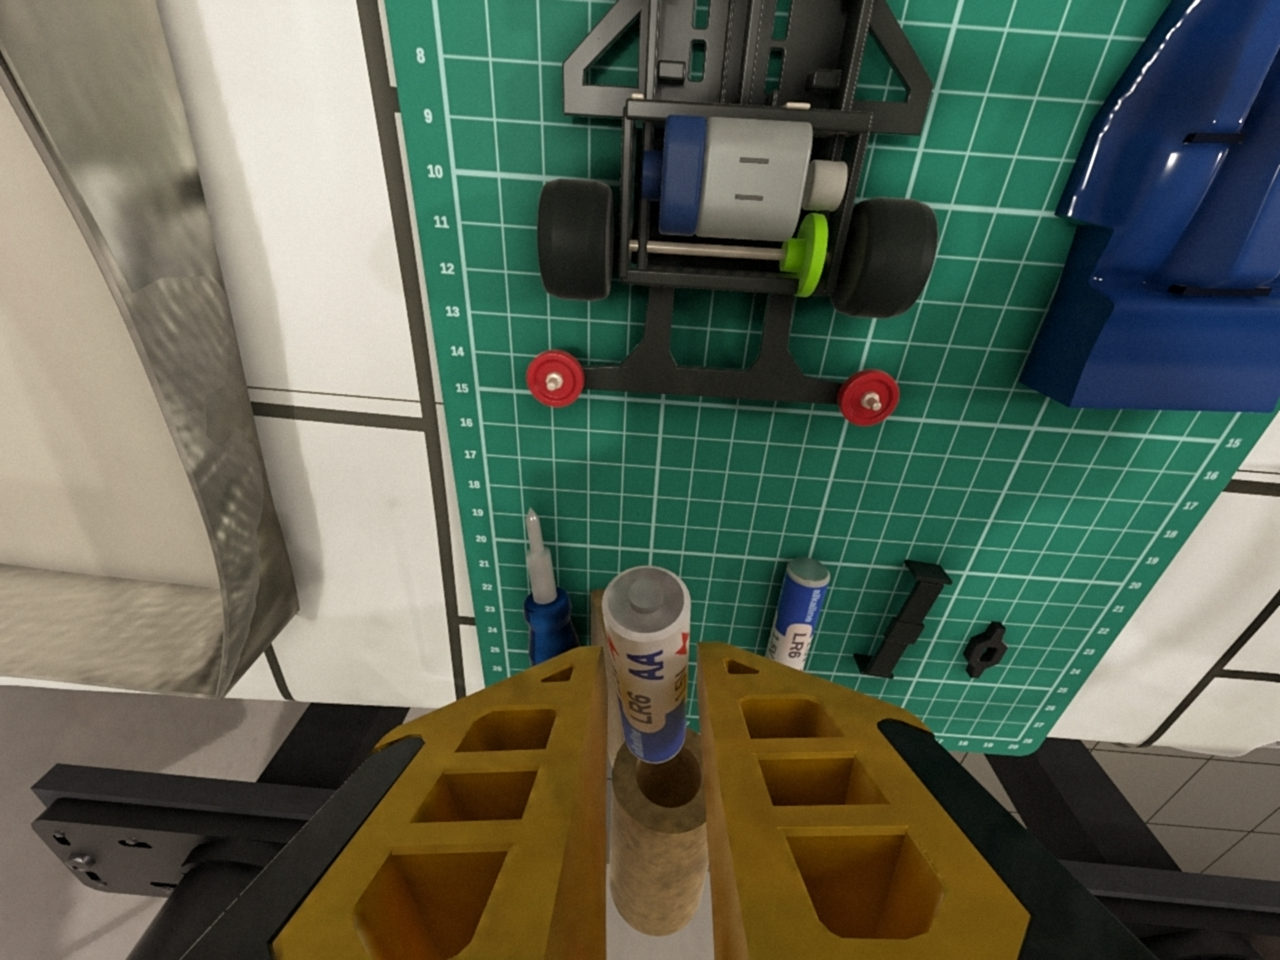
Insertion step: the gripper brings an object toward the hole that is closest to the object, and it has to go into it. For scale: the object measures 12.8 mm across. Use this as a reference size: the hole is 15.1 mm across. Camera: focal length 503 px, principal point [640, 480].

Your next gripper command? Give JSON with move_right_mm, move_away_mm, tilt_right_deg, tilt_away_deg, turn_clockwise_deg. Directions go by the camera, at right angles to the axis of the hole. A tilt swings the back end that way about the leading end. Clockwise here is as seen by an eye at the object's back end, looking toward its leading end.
{"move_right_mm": 3.8, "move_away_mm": 1.6, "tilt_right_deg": 3, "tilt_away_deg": 14, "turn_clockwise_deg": 0}
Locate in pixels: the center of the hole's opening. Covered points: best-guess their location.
[668, 772]
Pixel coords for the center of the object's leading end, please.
[654, 732]
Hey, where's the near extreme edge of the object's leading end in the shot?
[651, 765]
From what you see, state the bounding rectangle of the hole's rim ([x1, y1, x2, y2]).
[635, 741, 701, 807]
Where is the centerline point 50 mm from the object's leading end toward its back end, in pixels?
[645, 595]
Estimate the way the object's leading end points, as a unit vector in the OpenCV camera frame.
[0.05, 0.73, 0.68]
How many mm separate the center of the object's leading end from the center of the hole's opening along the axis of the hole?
16 mm
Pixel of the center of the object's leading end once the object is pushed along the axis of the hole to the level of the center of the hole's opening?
[650, 776]
